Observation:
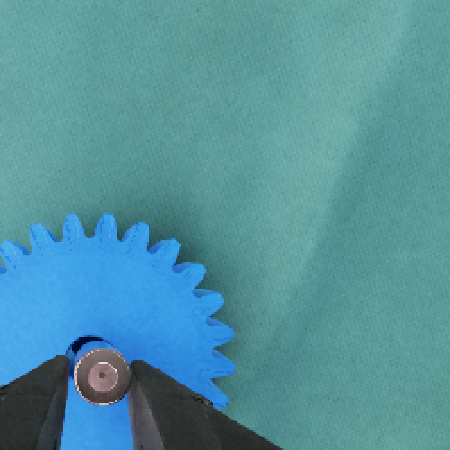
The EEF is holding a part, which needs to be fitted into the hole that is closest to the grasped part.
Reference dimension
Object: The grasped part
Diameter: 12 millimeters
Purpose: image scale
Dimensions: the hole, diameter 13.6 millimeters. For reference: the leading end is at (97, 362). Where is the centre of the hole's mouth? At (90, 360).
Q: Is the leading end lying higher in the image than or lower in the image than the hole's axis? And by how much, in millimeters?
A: Higher, 0.1 mm
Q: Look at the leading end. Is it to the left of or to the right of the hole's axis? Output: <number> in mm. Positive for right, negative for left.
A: 1.7
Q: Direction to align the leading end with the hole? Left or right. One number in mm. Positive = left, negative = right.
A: 1.7
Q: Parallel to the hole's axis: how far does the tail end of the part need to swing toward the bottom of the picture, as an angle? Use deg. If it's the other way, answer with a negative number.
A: 5.3
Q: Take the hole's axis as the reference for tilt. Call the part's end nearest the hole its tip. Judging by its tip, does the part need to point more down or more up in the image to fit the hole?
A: up
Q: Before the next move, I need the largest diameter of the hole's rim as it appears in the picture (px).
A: 49 px
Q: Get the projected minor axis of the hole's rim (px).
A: 48 px
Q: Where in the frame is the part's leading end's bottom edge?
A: (97, 384)
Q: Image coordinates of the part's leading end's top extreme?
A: (97, 340)
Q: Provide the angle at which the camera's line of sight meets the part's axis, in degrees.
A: 3.7°
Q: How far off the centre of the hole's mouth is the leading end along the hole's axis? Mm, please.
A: Hard to tell from nearly end-on: about 0 to 7 mm. A look from the side would settle it.
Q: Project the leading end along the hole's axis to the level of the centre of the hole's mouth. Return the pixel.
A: (96, 360)
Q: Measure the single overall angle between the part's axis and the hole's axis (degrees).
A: 5.3°
